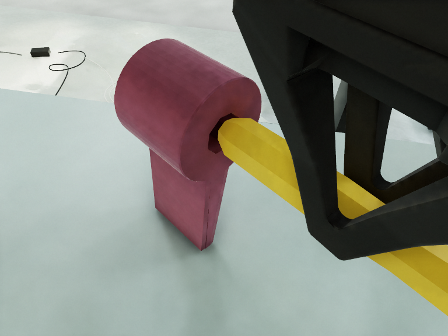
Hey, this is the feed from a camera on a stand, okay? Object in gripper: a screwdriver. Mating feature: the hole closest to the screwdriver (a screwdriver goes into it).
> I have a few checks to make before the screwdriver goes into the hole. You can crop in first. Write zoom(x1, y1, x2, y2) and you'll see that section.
zoom(170, 70, 330, 230)
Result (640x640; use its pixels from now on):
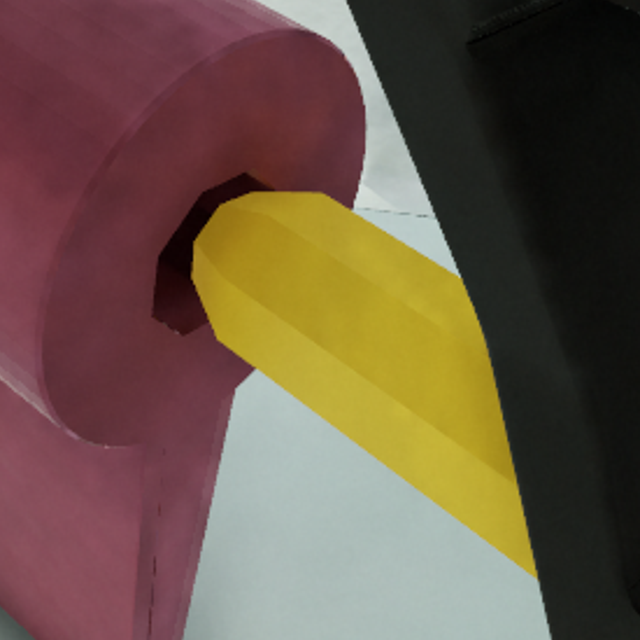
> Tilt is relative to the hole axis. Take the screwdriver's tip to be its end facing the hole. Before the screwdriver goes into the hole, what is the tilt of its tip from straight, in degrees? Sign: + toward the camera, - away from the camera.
-7°
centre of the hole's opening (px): [217, 254]
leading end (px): [232, 243]
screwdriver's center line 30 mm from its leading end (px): [442, 386]
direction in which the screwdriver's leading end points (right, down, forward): [-0.65, -0.51, 0.56]
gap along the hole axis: 1 mm
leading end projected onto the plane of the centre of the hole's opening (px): [225, 238]
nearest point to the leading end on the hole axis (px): [224, 259]
